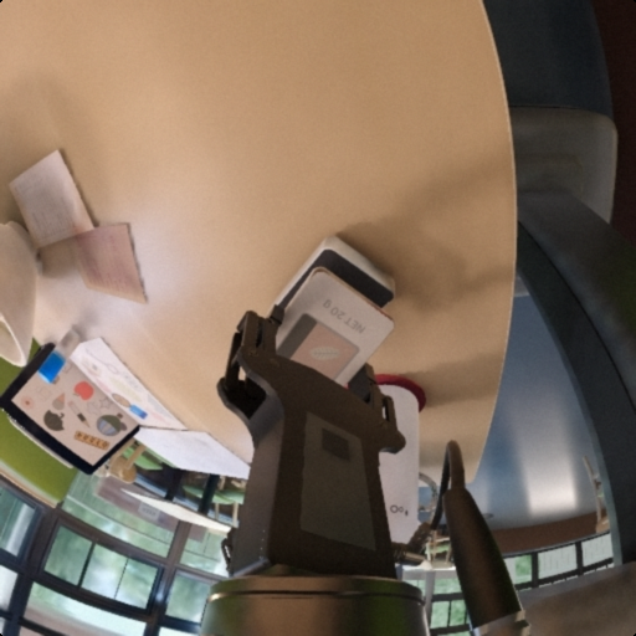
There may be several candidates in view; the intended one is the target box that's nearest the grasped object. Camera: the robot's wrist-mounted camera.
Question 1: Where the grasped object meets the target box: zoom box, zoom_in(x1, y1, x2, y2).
zoom_in(160, 190, 440, 470)
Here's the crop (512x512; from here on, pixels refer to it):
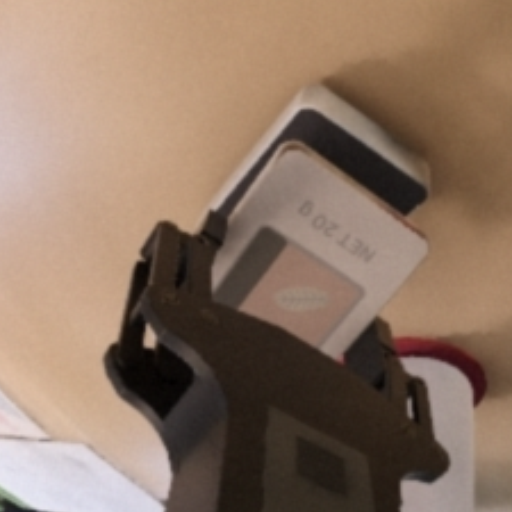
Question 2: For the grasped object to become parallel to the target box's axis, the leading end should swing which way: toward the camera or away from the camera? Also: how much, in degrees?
Toward, 24 degrees
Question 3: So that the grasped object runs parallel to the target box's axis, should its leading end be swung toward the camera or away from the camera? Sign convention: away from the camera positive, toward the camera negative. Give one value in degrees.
-24
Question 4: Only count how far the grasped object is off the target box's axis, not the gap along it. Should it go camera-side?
Yes.
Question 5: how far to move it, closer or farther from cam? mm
closer, 6.2 mm
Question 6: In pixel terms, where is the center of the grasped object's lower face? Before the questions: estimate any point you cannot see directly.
(286, 284)
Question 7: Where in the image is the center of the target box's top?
(301, 220)
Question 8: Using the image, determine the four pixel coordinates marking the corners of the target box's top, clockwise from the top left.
(304, 98), (437, 193), (298, 309), (184, 244)
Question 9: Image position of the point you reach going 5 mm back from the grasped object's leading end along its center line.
(287, 290)
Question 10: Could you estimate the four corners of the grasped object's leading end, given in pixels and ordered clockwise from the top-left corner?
(289, 133), (431, 235), (285, 405), (151, 327)
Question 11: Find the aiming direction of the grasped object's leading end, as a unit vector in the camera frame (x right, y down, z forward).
[-0.02, -0.35, 0.94]
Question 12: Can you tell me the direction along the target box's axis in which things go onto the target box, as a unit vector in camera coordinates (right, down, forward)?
[0.16, -0.67, 0.73]
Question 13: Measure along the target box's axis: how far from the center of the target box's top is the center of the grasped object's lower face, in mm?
28.0 mm
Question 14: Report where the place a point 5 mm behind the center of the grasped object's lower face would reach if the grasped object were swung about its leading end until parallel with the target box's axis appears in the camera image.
(284, 294)
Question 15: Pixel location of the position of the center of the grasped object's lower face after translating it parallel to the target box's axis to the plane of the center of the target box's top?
(298, 232)
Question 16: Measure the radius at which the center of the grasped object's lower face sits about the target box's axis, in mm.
6.2 mm
